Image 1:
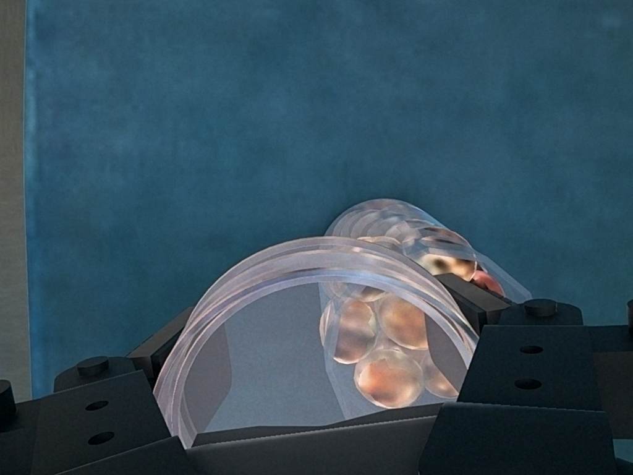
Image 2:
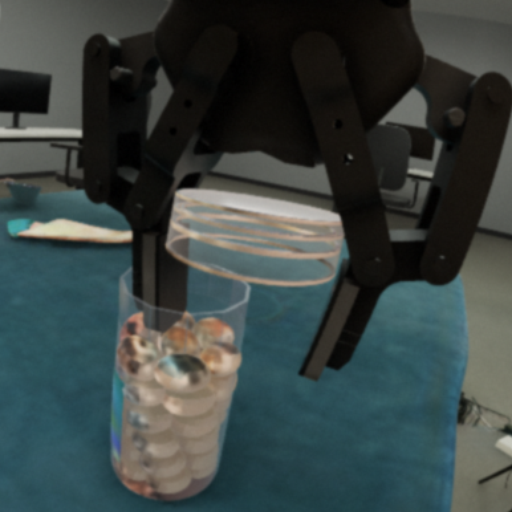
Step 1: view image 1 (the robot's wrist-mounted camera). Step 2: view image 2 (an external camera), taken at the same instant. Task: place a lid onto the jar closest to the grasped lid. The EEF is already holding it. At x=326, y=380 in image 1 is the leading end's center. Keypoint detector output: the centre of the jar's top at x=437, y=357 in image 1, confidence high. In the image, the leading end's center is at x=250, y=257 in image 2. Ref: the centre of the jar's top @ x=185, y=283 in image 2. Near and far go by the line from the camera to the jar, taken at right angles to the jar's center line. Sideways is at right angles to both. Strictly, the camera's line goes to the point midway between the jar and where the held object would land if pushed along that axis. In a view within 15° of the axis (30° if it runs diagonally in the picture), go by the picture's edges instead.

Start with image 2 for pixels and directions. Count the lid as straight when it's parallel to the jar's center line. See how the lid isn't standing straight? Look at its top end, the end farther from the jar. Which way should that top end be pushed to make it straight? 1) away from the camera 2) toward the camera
2
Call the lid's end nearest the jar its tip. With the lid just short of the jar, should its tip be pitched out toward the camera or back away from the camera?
Back away from the camera
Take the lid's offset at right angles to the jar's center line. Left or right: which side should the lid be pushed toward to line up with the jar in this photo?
left
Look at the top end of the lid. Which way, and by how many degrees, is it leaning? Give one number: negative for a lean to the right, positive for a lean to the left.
-2°
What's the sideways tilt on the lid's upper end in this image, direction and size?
Right, 2°
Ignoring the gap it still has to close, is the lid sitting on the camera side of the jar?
Yes
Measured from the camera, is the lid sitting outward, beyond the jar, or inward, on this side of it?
Inward
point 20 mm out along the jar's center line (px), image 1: x=464, y=396
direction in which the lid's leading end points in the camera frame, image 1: [-0.03, -0.24, 0.97]
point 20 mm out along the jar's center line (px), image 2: x=190, y=231
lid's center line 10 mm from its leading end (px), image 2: x=256, y=227
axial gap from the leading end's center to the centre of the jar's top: 17.9 mm
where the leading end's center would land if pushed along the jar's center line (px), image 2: x=243, y=306
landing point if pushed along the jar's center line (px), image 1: x=323, y=347
